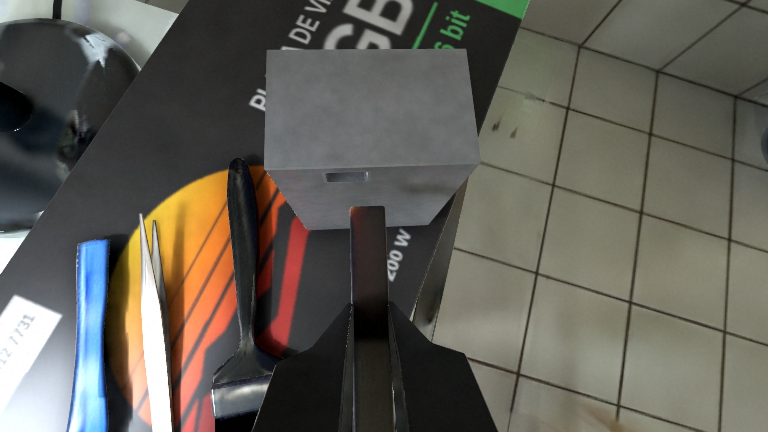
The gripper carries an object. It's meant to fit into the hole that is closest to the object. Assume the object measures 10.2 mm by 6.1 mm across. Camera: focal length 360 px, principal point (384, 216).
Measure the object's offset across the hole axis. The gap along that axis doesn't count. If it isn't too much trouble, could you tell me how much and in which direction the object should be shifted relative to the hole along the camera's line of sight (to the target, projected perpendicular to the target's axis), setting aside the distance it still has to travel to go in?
4.5 mm toward the camera
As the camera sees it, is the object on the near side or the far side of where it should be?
the far side
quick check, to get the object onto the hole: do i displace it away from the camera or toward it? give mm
toward the camera, 4.5 mm
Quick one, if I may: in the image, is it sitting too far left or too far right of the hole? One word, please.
right
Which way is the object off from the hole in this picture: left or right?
right
